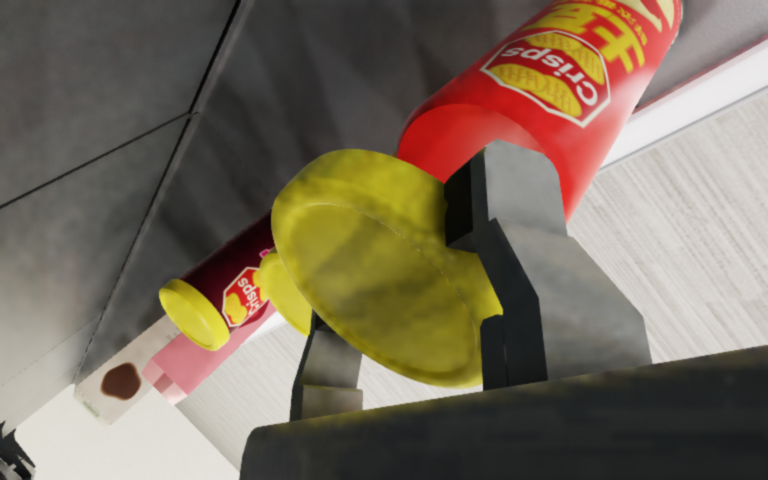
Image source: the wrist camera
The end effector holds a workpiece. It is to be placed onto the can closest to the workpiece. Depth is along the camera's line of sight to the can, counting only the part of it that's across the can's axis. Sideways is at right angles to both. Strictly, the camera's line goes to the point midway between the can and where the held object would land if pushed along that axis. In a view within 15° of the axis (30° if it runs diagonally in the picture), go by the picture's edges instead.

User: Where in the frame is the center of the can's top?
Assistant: x=471, y=188
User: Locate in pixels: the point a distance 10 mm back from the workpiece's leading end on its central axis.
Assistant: x=378, y=289
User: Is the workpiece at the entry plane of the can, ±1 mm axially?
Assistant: no
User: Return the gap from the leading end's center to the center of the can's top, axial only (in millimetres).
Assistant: 52 mm
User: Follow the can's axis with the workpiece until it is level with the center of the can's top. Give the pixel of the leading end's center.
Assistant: x=480, y=173
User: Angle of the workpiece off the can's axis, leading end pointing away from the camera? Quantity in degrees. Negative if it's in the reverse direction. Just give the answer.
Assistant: -5
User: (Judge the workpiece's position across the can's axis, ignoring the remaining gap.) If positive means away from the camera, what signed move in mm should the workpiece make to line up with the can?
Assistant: +7 mm
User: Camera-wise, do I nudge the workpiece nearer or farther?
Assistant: farther
